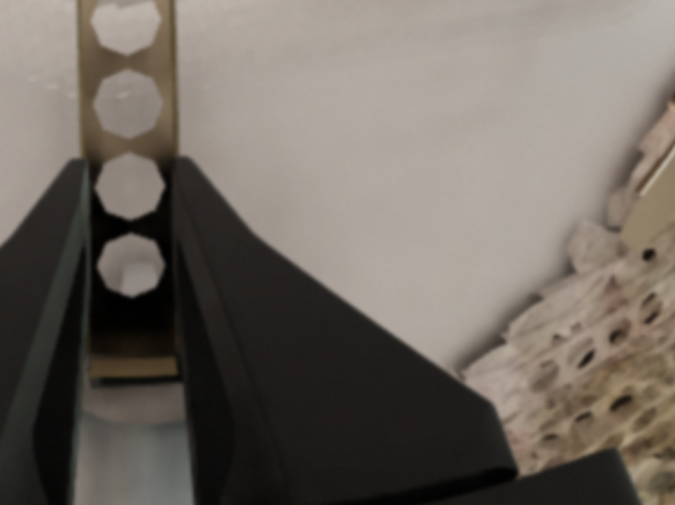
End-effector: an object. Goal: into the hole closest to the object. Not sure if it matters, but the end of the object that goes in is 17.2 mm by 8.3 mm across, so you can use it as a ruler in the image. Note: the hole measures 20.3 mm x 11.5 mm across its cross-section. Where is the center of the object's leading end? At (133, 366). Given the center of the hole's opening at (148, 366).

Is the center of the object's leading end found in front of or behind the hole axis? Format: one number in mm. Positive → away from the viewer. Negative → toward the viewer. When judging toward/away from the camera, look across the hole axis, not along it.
-4.3

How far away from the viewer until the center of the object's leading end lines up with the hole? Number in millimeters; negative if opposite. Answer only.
4.3

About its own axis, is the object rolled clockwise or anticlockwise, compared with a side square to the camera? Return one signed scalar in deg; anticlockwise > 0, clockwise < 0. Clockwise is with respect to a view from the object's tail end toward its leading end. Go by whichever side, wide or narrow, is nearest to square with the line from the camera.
1

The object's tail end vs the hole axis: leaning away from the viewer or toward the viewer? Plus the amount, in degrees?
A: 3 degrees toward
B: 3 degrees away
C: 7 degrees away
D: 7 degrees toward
C

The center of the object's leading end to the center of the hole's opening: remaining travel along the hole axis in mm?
3.1 mm

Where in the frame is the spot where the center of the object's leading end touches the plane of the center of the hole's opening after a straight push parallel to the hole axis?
(133, 379)

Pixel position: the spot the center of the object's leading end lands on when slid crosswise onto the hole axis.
(148, 353)

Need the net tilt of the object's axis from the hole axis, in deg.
7 degrees
